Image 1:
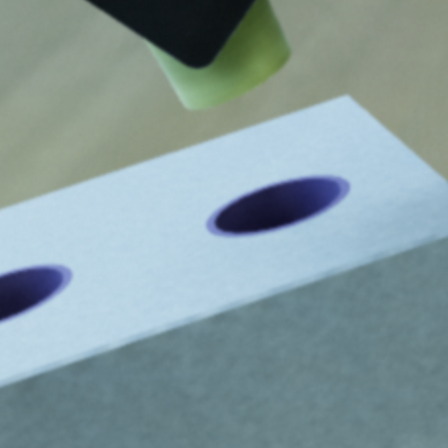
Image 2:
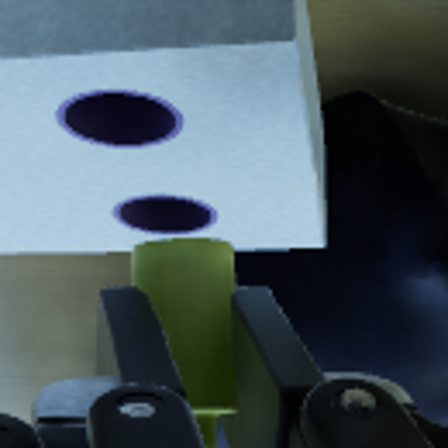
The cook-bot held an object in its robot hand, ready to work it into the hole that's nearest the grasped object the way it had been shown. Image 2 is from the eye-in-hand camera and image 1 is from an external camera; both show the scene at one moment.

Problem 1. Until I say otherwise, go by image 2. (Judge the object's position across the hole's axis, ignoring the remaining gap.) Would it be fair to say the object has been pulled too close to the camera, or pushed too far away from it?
pulled
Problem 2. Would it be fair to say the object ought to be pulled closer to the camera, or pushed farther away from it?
pushed
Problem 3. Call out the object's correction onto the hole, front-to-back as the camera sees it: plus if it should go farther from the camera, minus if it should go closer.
+1.2 mm
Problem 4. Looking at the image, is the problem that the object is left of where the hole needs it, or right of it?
It's right of it.
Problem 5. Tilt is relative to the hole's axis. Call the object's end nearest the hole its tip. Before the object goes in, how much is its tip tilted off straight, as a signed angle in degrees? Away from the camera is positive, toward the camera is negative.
-10°
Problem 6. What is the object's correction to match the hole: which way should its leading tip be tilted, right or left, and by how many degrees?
Right, 5 degrees
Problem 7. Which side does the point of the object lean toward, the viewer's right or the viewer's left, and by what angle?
The viewer's left, 5°
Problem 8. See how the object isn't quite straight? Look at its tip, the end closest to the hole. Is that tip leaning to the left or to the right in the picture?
Left
